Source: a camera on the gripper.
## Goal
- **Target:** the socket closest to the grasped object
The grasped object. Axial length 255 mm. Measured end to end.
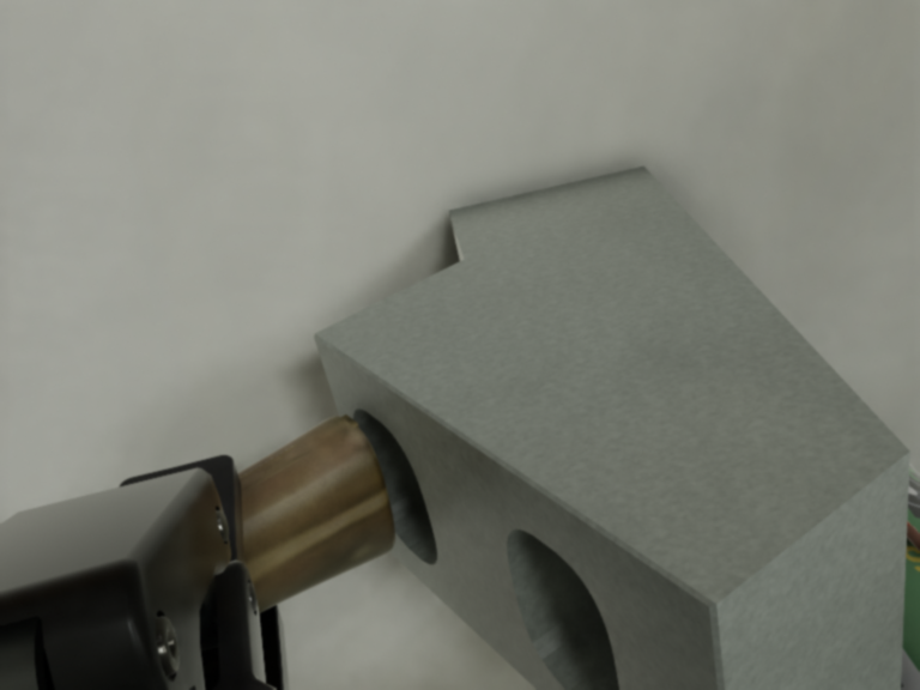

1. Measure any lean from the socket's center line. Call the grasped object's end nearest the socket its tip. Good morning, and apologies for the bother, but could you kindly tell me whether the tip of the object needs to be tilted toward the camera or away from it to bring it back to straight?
Toward

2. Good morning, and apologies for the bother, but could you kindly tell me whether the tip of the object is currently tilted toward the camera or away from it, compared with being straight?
Away

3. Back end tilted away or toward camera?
toward

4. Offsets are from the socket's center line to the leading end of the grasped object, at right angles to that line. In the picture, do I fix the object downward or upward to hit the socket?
Fix it downward in the picture.

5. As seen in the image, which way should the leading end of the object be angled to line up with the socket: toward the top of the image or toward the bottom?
top

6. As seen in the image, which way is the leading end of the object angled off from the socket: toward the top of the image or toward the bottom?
bottom

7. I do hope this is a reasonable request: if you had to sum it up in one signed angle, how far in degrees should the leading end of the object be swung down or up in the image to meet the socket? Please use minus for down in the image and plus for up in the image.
+3°
